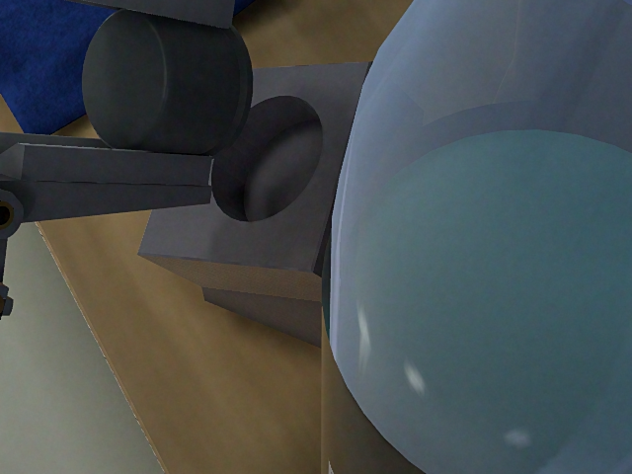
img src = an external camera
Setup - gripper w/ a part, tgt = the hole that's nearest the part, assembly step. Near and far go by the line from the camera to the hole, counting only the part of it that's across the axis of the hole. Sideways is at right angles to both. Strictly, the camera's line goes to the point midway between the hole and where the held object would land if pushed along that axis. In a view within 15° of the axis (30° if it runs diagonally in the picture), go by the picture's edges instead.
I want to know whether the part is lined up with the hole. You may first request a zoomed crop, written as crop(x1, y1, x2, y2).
crop(80, 0, 400, 320)
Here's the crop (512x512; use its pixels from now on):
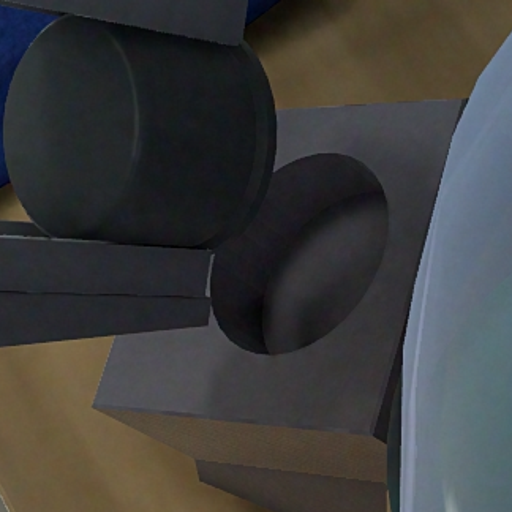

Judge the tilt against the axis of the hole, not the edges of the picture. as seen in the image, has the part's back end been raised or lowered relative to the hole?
it's been lowered.
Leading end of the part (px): [194, 141]
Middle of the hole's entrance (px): [296, 252]
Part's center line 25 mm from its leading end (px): [70, 127]
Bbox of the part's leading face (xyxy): [118, 22, 276, 258]
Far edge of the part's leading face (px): [125, 98]
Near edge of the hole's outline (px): [361, 299]
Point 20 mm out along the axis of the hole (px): [225, 202]
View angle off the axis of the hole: 46°
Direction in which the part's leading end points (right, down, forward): [0.66, -0.03, 0.75]
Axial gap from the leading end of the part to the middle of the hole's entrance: 31.8 mm
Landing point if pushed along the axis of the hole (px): [309, 225]
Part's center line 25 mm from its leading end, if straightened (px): [87, 62]
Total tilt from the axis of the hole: 23°
